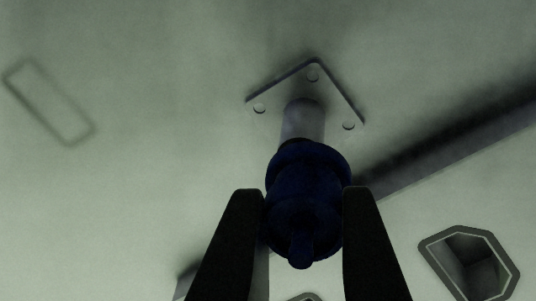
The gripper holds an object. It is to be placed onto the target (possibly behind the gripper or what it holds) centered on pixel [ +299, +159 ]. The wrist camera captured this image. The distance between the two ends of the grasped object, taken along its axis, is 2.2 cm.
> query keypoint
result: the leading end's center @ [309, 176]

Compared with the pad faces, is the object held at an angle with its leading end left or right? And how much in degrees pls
0 degrees

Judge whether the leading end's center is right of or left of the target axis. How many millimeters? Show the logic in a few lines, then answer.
Leading end at [309, 176], target at [299, 159]
Gap along the axis ≈ 5.2 mm
Pushed straight on, it lands at [310, 159]
Its miss has a component of 10.2 px right
Scale that way ≈ 5.72 px/mm
Offset = 10.2 / 5.72 = 1.8 mm
Final answer: 1.8 mm right

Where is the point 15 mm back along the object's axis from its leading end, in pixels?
[303, 231]

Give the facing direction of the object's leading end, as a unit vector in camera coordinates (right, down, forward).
[0.12, -0.52, 0.85]

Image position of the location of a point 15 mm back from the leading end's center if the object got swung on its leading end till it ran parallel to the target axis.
[304, 232]

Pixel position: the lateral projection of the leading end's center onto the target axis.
[298, 176]
